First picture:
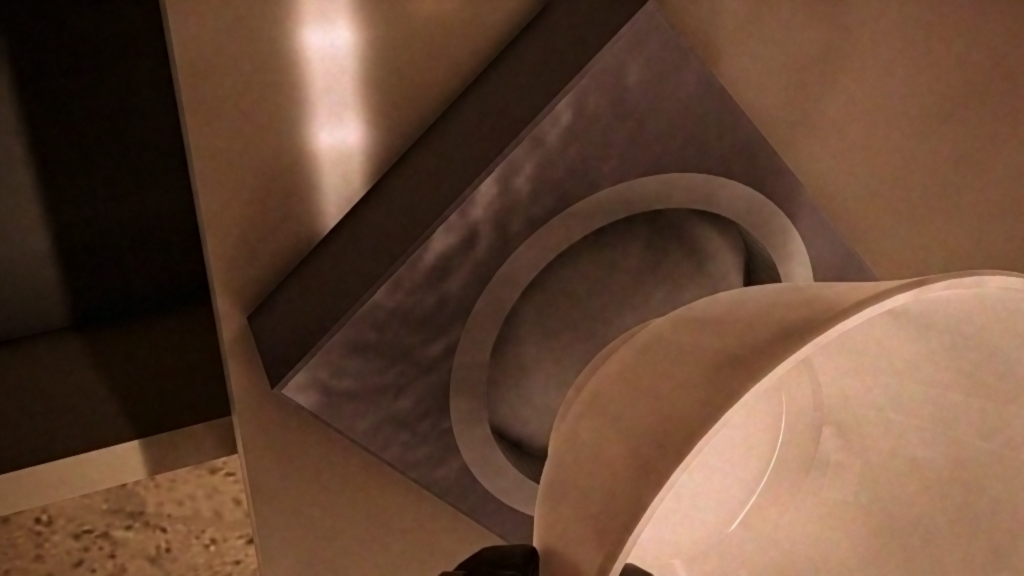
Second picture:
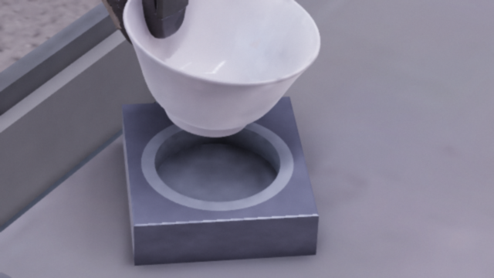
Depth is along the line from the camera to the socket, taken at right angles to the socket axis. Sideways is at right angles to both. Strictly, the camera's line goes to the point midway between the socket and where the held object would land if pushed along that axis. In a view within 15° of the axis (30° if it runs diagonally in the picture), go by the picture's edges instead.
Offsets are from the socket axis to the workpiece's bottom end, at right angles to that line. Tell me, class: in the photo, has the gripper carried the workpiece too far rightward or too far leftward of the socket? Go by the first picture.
It has carried it too far leftward.
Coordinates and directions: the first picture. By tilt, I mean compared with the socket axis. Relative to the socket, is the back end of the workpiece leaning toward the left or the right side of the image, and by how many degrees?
Toward the right side, 8 degrees
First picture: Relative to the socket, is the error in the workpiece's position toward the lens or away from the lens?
Toward the lens
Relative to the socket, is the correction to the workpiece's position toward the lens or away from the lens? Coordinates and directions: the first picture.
Away from the lens
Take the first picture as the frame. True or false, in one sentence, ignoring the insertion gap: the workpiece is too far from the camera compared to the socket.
False, it is not too far from the camera.
